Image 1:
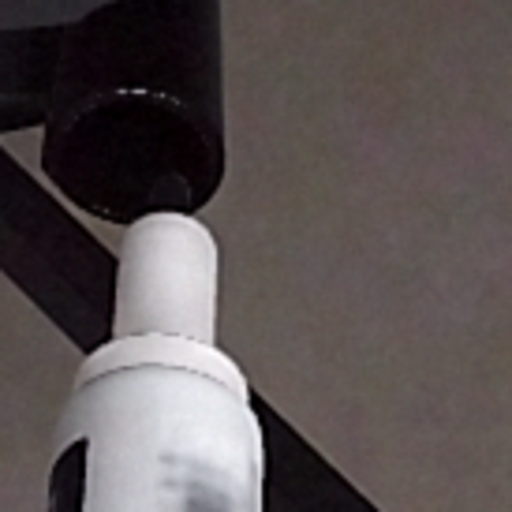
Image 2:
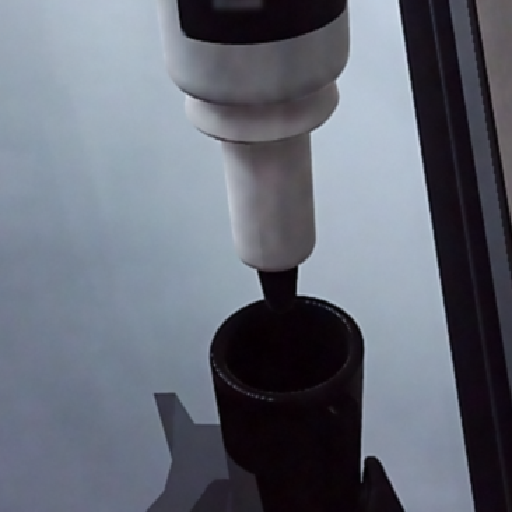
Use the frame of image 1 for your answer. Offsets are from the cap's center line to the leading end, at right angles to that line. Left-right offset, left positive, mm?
-2.9 mm
